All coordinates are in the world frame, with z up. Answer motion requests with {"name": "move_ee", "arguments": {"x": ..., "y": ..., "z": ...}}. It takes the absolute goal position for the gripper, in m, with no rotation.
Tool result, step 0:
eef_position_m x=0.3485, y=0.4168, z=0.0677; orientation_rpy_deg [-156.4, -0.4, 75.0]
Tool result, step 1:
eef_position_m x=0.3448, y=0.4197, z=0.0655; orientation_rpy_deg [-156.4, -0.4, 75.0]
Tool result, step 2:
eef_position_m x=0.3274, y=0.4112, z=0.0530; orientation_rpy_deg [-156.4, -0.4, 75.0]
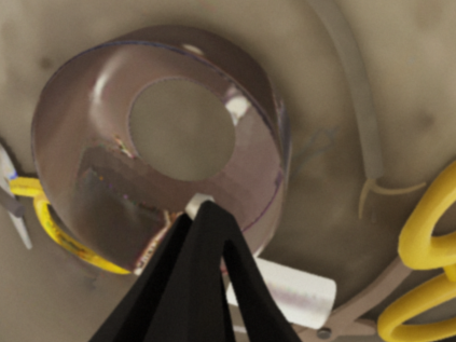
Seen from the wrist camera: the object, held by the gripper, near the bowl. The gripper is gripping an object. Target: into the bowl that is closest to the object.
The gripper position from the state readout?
x=0.3274, y=0.4112, z=0.0530

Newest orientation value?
[-156.4, -0.4, 75.0]

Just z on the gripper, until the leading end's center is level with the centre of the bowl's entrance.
{"name": "move_ee", "arguments": {"x": 0.3274, "y": 0.4112, "z": 0.0504}}

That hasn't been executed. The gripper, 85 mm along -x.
{"name": "move_ee", "arguments": {"x": 0.2424, "y": 0.4112, "z": 0.0530}}

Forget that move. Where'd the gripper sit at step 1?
x=0.3448, y=0.4197, z=0.0655
